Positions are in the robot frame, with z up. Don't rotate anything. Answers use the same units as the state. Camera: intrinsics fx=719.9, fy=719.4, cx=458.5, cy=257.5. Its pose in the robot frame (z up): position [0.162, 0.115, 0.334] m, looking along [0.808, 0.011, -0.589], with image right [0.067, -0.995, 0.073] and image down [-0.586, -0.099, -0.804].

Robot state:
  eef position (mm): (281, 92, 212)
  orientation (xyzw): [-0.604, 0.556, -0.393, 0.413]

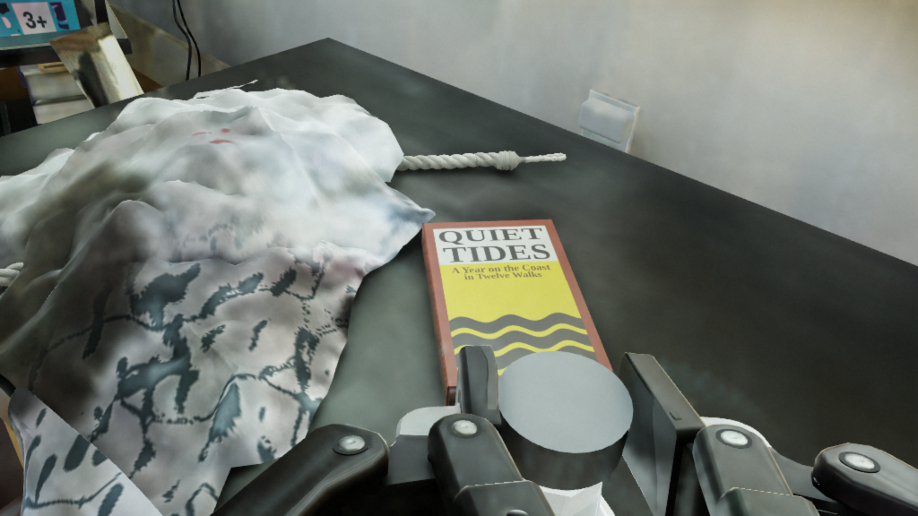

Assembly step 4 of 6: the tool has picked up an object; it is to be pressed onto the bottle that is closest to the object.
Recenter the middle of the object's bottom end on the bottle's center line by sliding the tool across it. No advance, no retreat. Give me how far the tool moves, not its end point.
(3, -1, 0)

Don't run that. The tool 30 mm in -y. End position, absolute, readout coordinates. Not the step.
(281, 62, 212)

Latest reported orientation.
[-0.604, 0.556, -0.393, 0.413]
